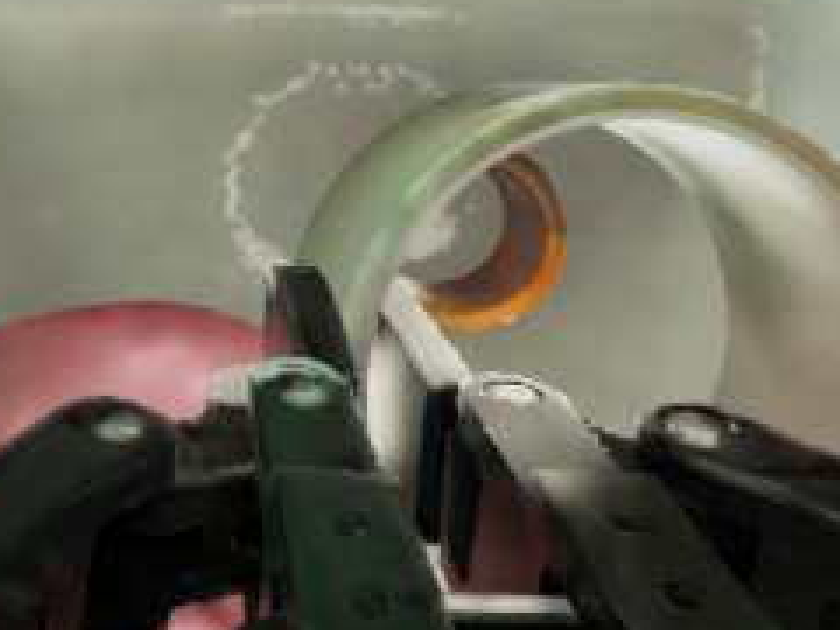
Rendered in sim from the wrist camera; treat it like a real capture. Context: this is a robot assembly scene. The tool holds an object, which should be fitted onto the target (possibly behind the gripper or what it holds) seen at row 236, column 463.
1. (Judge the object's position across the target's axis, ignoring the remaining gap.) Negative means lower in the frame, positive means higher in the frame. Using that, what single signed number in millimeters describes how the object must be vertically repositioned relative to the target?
+5.8 mm
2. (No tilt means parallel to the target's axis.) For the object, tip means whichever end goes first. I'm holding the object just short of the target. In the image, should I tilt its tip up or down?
Up
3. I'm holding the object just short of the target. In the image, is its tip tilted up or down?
Down
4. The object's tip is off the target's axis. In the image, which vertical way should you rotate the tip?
Up
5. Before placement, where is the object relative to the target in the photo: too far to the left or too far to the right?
It's too far to the left.
